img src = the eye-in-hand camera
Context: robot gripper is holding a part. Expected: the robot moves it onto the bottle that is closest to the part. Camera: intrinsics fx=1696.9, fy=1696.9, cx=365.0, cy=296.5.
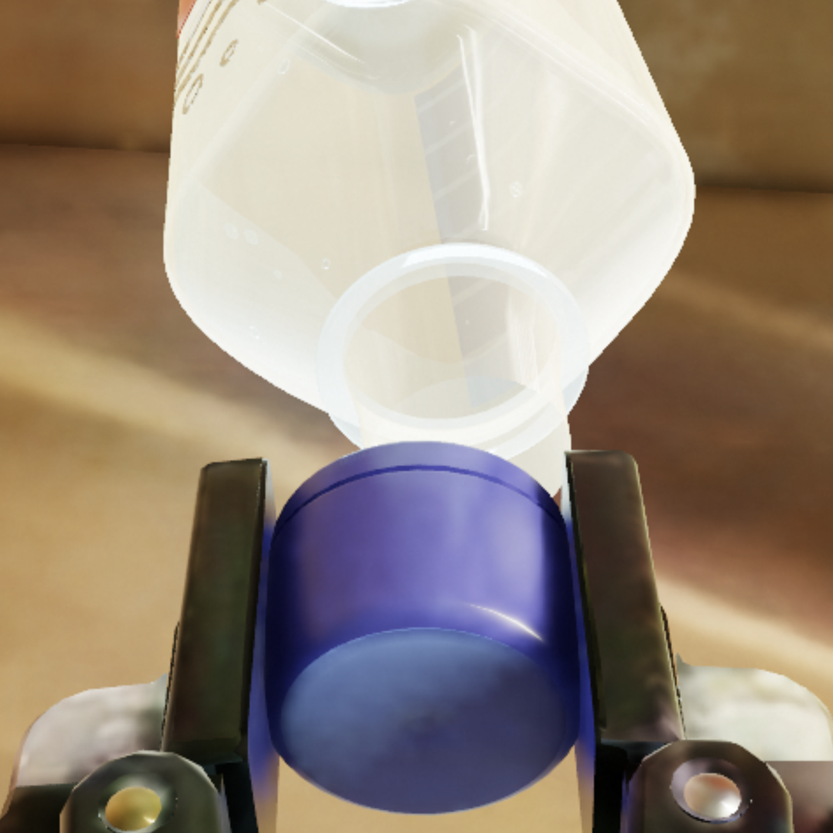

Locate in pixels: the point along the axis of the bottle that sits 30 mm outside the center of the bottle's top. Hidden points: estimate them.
(504, 655)

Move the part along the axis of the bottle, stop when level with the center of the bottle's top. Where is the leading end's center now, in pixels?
(402, 406)

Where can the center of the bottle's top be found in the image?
(470, 460)

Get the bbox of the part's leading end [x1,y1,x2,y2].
[271, 434, 569, 647]

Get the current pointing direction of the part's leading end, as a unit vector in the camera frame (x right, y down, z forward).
[0.01, -0.60, 0.80]

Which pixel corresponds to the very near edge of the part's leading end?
(400, 435)

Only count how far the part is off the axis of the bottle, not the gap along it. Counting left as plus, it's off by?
6.5 mm

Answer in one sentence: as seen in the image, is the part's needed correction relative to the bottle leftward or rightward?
Its needed correction is rightward.

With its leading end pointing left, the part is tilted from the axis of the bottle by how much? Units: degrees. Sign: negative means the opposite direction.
-5

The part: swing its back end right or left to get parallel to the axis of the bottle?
Right

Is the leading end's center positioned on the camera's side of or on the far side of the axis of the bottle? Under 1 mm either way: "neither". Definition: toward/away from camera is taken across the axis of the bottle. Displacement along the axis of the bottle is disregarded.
Camera's side

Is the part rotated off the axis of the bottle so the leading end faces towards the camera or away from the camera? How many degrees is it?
3 degrees towards

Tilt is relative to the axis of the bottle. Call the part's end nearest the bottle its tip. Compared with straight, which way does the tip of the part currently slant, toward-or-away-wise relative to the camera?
Toward the camera

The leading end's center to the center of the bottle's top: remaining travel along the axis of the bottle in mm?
22.6 mm

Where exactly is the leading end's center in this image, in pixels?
(420, 546)
